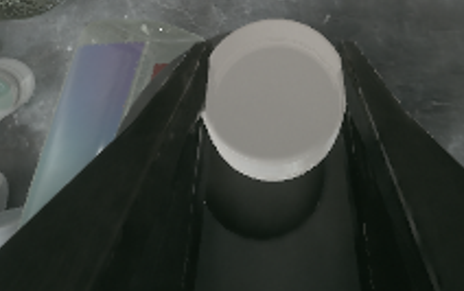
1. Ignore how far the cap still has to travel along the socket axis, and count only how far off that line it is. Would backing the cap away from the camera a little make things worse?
Yes
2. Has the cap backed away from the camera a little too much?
Yes
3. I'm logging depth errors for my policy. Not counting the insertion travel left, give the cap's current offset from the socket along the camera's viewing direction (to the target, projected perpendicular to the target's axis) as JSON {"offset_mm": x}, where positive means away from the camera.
{"offset_mm": 8.0}
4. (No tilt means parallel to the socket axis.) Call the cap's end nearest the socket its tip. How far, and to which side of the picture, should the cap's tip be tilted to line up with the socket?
5° to the left
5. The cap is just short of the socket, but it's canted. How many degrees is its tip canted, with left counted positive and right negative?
-5°
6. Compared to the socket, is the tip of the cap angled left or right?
Right.
